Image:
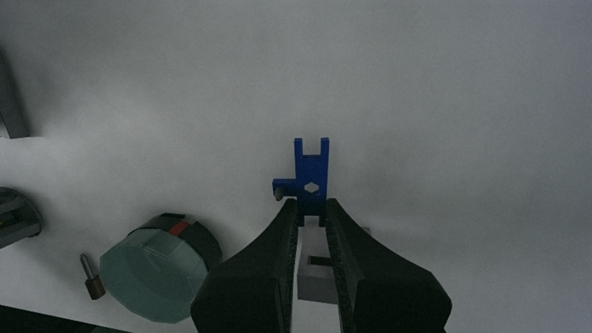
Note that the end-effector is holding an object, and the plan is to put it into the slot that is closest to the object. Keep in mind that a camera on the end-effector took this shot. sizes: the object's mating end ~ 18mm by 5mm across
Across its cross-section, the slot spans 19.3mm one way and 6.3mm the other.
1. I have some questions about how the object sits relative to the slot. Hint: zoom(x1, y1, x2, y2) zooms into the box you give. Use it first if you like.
zoom(180, 100, 370, 290)
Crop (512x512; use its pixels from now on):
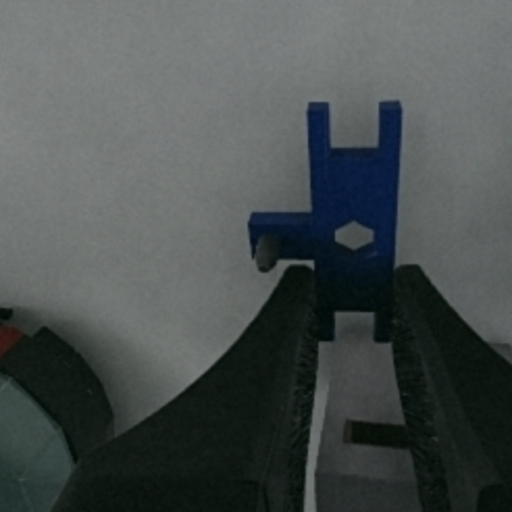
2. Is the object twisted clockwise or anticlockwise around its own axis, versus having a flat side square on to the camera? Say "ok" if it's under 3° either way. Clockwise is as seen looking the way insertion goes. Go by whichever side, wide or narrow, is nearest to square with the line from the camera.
ok
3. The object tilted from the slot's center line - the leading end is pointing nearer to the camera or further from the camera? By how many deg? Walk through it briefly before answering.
If it were straight, the object would be seen about 54° from end-on
It's seen about 43° from end-on
Its back end leans 54 - 43 = 11° nearer to the camera, so its leading end points further from the camera
Final answer: Further, 11°
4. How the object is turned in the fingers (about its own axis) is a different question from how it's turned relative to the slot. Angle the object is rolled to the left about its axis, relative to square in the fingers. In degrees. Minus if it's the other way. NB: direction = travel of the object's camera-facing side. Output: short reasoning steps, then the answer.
Across its leading end, its midline runs from (318, 334) to (389, 336)
Square in the fingers, that would run from (318, 335) to (389, 335)
So it's rolled about 1° to the left
Final answer: 1
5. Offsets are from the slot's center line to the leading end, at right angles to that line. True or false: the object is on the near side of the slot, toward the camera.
False
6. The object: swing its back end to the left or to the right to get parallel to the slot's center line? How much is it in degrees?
0°
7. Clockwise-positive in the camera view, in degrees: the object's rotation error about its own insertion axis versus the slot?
-5°
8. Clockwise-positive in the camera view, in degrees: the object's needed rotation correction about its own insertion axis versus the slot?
5°
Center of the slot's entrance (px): (390, 435)
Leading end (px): (353, 335)
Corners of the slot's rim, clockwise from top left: (351, 421), (430, 429), (432, 450), (349, 442)
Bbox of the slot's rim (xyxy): [349, 421, 432, 450]
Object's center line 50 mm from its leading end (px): (354, 159)
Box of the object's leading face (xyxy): [317, 327, 390, 343]
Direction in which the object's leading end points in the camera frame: [0.04, 0.87, 0.50]
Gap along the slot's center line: 19.7 mm
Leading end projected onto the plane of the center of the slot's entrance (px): (353, 398)
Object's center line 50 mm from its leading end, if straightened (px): (354, 143)
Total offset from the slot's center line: 14.7 mm
